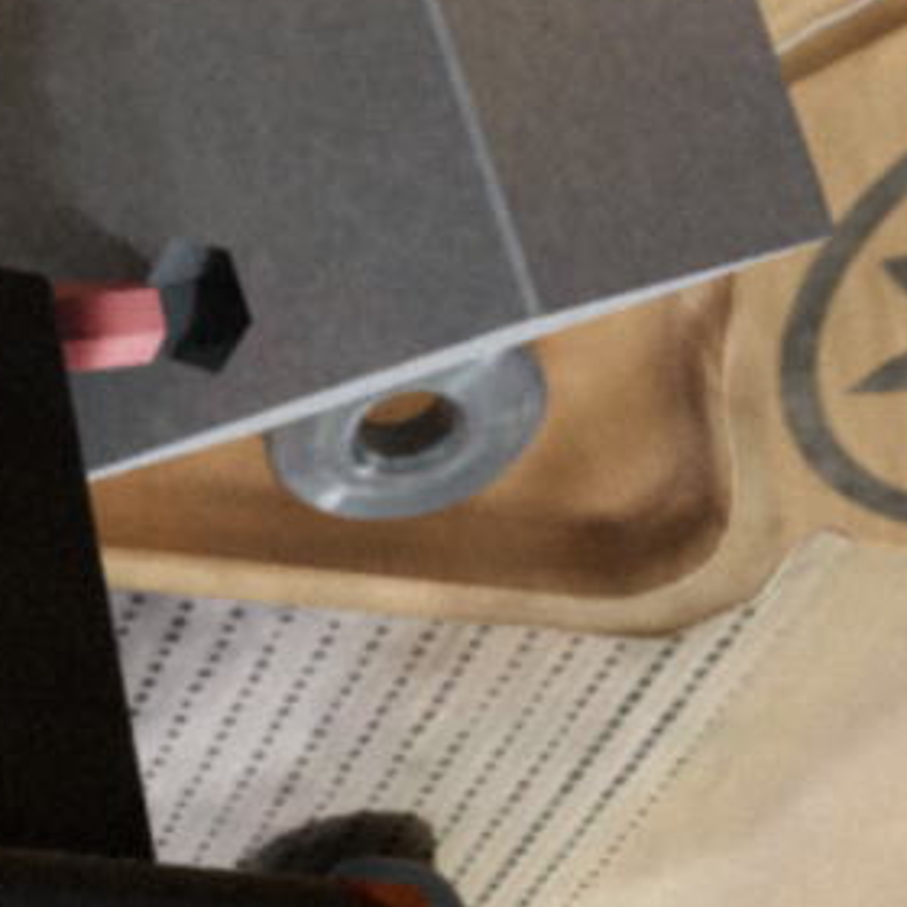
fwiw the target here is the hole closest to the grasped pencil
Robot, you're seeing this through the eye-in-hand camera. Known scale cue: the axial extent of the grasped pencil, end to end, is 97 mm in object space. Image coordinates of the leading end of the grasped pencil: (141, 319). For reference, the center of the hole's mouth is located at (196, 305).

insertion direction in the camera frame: [0.76, -0.19, 0.62]
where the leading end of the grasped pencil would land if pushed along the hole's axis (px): (160, 314)
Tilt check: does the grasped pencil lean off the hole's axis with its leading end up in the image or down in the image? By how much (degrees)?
6 degrees down
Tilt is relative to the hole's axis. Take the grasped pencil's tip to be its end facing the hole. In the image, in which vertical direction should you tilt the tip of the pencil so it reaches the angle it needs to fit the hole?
Up
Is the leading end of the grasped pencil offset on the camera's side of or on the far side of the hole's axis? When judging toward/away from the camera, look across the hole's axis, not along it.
far side
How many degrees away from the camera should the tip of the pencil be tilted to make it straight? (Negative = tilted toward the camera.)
10°
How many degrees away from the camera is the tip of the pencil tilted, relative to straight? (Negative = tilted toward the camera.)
-10°
